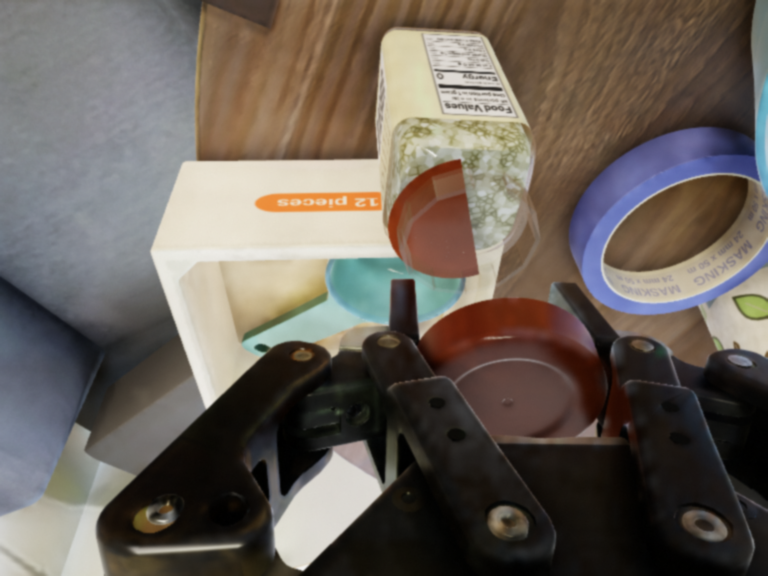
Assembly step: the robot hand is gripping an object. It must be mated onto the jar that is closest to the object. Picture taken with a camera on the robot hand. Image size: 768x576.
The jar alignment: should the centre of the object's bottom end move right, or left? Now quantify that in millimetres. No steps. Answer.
0 mm

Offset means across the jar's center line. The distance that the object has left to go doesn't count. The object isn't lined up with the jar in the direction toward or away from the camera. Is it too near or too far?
Too far

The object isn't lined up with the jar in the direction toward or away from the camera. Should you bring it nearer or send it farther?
Nearer

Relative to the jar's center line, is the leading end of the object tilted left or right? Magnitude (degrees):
right, 2°

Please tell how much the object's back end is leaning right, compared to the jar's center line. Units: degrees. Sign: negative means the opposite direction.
-2

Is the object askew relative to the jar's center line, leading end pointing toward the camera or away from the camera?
away

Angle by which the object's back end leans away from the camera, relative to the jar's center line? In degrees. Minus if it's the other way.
-7
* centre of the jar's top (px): (469, 245)
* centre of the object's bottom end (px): (500, 366)
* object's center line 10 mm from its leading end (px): (506, 398)
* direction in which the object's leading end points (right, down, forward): [0.01, -0.62, 0.79]
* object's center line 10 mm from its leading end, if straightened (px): (509, 401)
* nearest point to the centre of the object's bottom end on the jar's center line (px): (493, 341)
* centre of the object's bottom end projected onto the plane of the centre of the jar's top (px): (476, 271)
